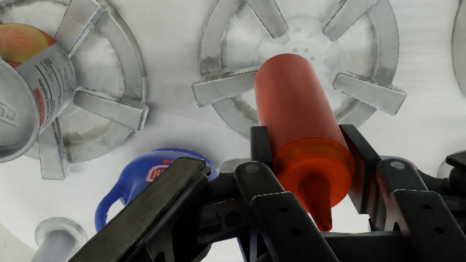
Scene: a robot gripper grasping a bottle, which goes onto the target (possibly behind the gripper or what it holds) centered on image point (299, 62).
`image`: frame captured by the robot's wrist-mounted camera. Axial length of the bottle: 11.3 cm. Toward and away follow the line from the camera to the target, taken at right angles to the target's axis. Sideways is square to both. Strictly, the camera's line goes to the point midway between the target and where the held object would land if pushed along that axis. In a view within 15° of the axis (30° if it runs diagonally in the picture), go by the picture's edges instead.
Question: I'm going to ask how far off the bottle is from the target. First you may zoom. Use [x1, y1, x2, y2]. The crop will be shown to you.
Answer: [140, 0, 390, 250]
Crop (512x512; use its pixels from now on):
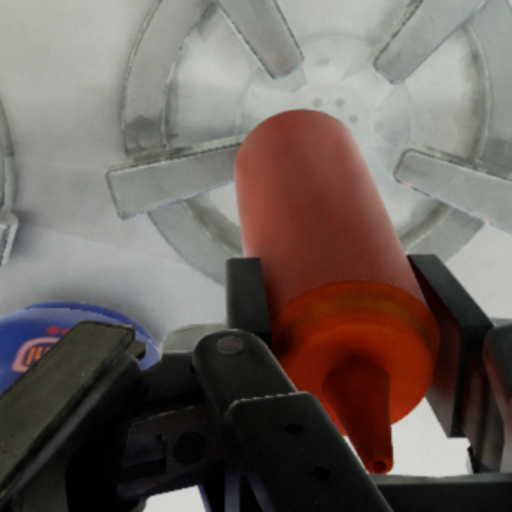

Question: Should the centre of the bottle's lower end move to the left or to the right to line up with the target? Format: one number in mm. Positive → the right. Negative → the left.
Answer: 12.4

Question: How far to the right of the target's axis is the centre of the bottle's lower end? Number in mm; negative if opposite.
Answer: -12.4

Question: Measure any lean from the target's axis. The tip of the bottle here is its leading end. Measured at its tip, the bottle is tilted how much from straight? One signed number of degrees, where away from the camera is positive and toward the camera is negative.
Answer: -7.7°

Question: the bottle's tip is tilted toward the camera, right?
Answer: yes

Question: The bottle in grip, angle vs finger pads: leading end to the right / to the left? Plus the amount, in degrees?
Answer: right, 0.4°
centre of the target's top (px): [325, 128]
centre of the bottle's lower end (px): [297, 167]
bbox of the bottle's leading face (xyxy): [233, 107, 360, 223]
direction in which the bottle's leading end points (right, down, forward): [0.00, -0.53, 0.85]
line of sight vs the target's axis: 16.2°
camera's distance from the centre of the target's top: 25.9 cm
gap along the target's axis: 35.5 mm
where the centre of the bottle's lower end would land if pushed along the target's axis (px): [285, 135]
